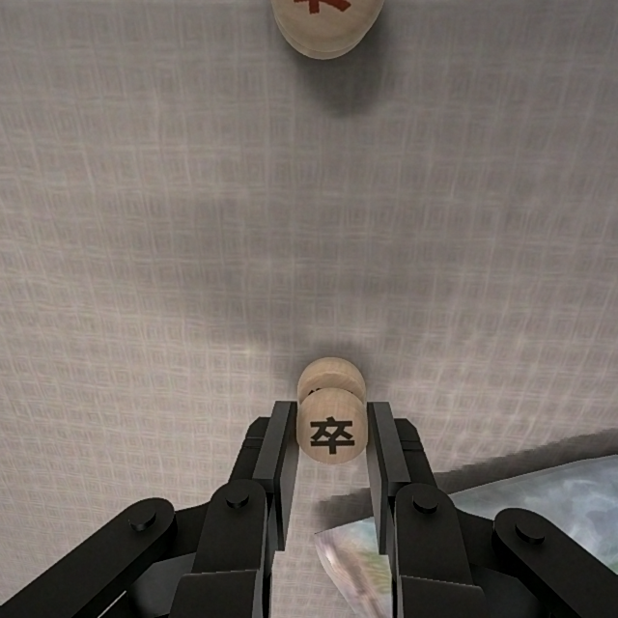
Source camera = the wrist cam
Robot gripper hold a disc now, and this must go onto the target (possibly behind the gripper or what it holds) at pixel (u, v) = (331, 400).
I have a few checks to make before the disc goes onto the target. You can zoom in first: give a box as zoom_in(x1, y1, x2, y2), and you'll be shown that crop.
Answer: zoom_in(300, 340, 410, 450)
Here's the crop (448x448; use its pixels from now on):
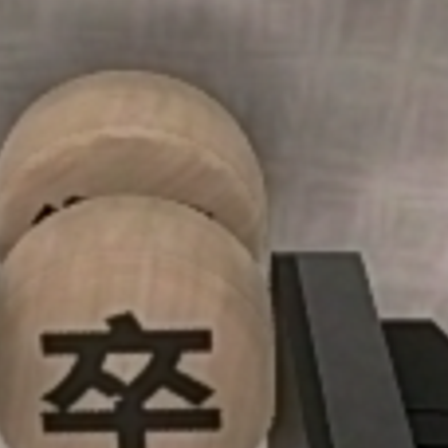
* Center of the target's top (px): [125, 247]
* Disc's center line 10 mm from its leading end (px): [129, 384]
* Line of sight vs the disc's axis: 33 degrees
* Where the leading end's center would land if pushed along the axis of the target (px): [130, 276]
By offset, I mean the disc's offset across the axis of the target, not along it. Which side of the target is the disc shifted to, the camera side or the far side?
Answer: The far side, 3.2 mm.
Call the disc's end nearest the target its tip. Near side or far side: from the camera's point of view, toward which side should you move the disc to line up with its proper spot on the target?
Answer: Near side
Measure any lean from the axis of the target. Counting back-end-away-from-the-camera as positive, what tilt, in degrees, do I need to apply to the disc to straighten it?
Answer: 9 degrees
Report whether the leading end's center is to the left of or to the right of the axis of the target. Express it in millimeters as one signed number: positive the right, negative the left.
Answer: 0.5
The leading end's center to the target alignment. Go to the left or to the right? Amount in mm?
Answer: Left, 0.5 mm
